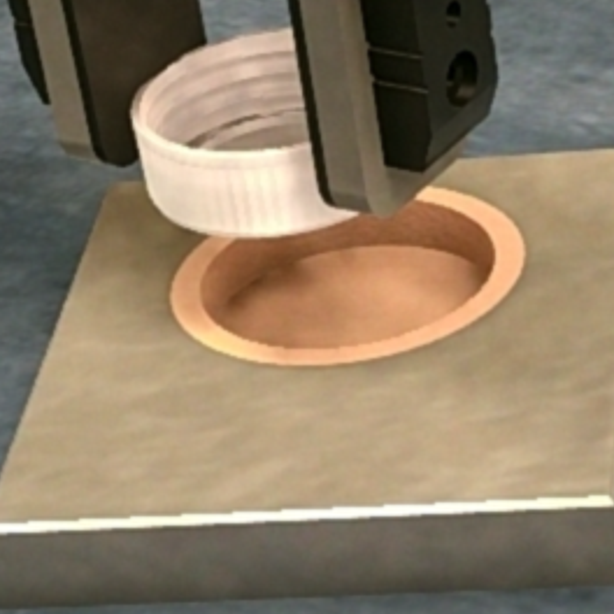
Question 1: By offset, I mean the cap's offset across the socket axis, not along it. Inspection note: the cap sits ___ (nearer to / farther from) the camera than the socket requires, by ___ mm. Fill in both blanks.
Nearer to, 7 mm
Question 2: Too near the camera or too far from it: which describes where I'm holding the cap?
Too near the camera.
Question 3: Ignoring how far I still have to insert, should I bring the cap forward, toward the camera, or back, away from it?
I should bring it back.
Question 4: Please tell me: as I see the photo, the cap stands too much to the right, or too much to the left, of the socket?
Too much to the left
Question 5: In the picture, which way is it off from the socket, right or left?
left
